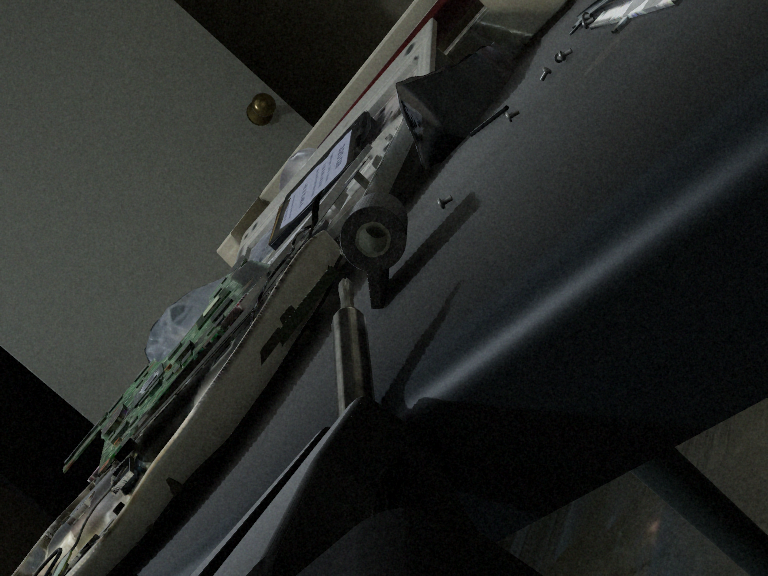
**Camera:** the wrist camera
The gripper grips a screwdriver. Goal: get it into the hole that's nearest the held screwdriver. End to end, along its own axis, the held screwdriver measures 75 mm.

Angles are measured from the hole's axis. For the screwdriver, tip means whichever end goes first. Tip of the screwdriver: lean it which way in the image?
Right
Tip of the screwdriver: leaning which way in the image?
Left
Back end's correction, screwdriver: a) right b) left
b
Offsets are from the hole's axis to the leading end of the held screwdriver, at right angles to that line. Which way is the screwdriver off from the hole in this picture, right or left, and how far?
Left, 3.1 mm
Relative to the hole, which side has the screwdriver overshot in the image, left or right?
Left
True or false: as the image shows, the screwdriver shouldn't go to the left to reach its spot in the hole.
True
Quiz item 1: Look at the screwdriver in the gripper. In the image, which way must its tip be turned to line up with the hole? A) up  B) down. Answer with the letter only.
B
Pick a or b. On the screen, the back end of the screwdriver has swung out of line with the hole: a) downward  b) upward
a
